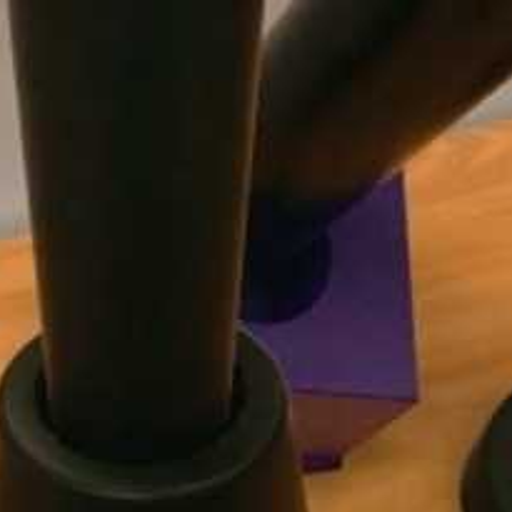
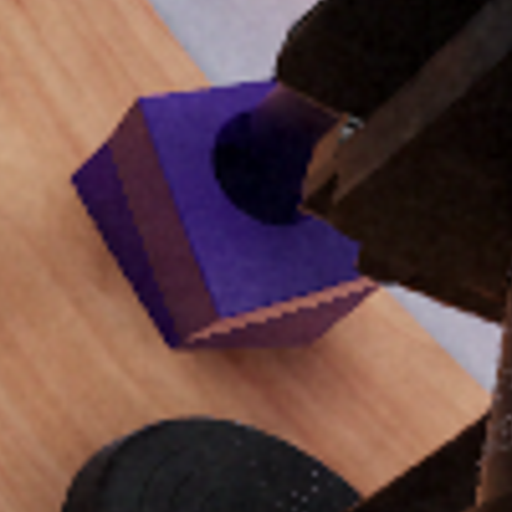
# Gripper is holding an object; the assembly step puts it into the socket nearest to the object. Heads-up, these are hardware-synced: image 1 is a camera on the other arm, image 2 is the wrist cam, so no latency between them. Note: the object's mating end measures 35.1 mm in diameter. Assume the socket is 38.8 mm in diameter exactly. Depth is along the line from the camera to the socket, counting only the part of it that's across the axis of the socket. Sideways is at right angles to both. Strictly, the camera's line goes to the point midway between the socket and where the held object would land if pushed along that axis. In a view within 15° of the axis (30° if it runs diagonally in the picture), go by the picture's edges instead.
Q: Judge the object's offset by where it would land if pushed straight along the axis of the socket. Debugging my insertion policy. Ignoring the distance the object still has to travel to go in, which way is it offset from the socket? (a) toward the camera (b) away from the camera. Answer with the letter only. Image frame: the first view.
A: b
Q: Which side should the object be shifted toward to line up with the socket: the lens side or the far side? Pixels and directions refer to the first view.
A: the lens side
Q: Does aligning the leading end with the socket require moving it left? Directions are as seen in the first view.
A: No
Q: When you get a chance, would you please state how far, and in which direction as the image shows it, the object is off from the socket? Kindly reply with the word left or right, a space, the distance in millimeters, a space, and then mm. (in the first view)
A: left 7.8 mm
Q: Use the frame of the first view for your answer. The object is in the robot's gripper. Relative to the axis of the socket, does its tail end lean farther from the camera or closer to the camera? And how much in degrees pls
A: 1 degree closer
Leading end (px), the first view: (254, 182)
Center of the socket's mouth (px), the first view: (255, 242)
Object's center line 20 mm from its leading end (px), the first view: (303, 131)
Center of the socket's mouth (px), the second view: (272, 166)
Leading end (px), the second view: (302, 141)
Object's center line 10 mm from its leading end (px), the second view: (314, 132)
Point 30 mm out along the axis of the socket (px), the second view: (313, 130)
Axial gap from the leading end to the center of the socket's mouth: 8.7 mm
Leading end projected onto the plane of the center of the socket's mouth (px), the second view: (291, 151)
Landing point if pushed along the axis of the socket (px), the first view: (238, 206)
